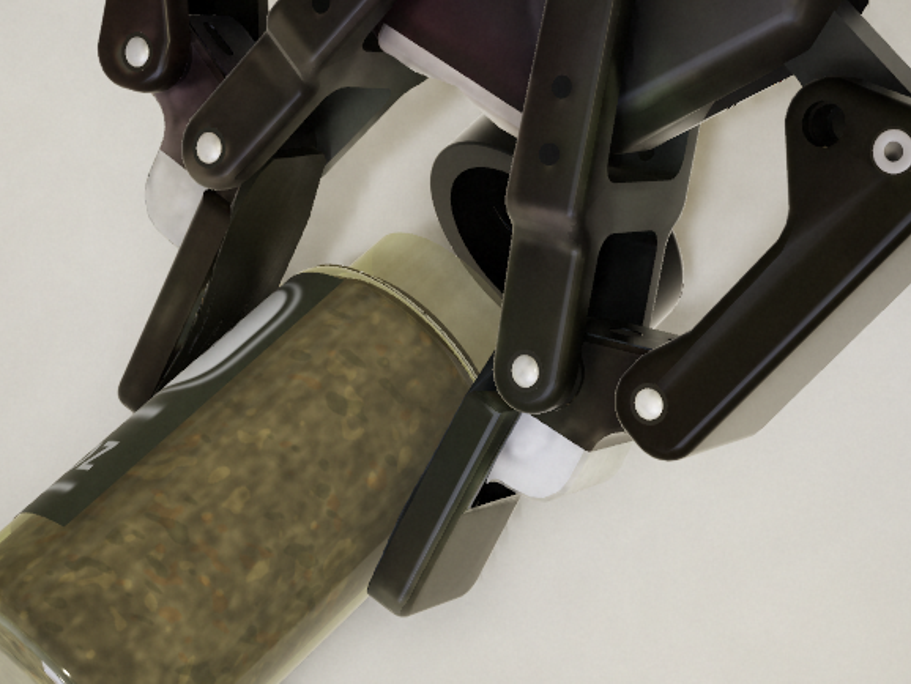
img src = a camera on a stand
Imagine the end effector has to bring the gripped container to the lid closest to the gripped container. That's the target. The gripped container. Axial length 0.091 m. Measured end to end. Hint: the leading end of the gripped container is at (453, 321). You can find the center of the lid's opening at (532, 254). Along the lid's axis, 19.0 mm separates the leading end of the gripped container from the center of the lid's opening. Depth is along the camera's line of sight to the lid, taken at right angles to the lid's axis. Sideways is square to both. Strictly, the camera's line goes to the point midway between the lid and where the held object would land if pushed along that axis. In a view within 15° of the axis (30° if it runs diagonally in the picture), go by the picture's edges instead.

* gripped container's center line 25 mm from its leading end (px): (345, 420)
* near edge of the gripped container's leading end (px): (490, 285)
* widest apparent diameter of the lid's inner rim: 217 px
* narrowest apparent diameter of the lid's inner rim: 101 px
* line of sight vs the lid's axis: 62°
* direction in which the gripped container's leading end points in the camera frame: [0.66, -0.60, 0.45]
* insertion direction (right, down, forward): [0.66, -0.62, 0.43]
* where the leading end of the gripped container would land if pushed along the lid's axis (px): (530, 247)
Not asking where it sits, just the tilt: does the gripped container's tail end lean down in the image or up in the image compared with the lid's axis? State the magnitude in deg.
1° up
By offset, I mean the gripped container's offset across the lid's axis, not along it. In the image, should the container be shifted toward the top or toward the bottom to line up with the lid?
Toward the bottom
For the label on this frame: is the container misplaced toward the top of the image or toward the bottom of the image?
Top
